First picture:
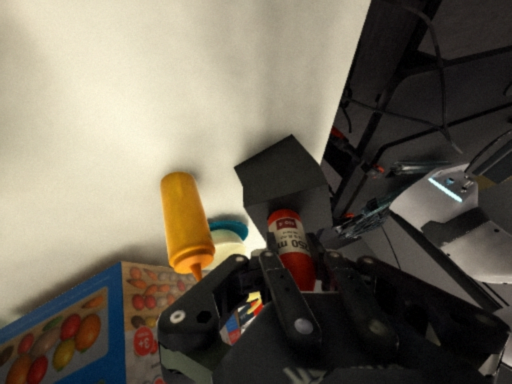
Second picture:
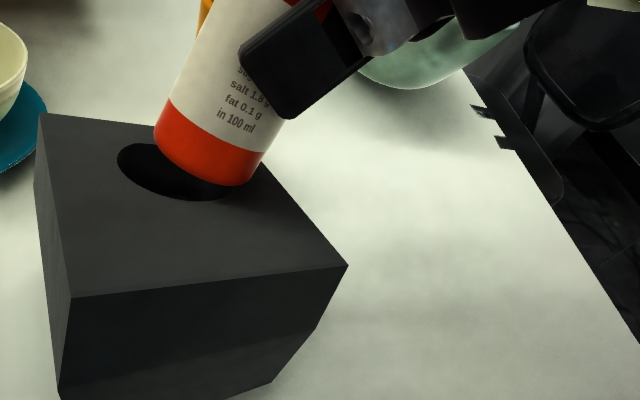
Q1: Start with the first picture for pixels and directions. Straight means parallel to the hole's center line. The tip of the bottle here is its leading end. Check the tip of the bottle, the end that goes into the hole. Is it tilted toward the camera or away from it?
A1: Away from it

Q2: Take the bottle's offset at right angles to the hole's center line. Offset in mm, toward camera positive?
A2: 5.6 mm

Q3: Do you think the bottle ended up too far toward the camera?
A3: Yes
